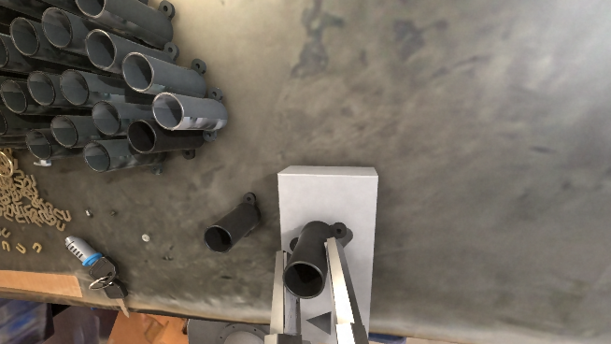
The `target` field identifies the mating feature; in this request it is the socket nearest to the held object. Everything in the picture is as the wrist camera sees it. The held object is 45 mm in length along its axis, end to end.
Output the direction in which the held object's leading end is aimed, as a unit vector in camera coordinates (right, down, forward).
[0.17, -0.25, 0.95]
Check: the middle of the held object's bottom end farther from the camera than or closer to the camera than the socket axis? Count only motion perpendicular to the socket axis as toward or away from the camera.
Closer
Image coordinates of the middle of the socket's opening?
(322, 243)
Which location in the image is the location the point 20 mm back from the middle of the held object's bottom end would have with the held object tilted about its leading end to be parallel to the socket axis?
(312, 253)
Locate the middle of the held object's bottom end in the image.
(317, 236)
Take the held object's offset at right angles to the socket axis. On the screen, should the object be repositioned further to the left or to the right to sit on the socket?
It should be repositioned further to the right.
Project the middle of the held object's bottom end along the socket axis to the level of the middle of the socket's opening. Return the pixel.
(318, 236)
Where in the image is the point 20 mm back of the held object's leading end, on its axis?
(312, 253)
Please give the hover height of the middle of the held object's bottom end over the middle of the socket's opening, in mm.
0.5
